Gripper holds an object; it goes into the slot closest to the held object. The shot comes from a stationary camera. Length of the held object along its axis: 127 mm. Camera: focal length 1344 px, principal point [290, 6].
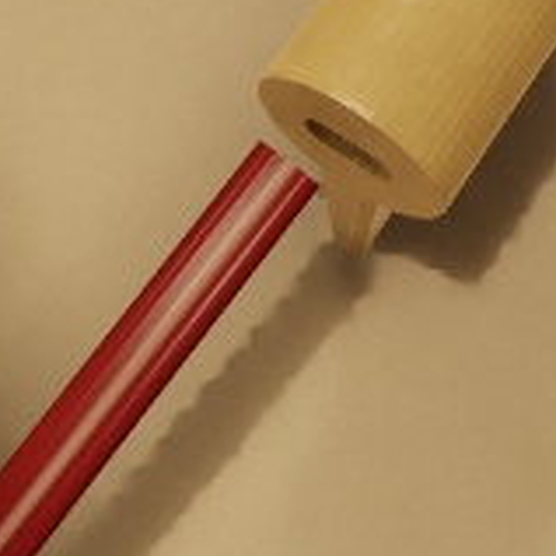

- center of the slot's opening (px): [348, 149]
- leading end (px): [289, 163]
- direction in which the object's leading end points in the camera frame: [0.61, -0.77, 0.18]
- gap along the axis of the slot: 4 mm
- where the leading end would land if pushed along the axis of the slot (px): [320, 120]
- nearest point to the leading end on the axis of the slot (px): [318, 192]
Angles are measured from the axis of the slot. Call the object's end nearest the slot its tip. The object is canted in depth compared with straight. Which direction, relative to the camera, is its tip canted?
Toward the camera
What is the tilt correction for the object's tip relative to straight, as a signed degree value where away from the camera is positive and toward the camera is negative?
+10°
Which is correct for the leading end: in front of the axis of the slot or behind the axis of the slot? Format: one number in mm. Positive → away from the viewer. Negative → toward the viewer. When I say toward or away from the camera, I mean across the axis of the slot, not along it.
-2
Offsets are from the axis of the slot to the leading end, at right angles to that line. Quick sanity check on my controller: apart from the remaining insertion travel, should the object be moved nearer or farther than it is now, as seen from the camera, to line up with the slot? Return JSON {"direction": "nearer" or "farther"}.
{"direction": "farther"}
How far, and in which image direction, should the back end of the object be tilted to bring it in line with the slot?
2° to the right
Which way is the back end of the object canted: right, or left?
It's canted left.
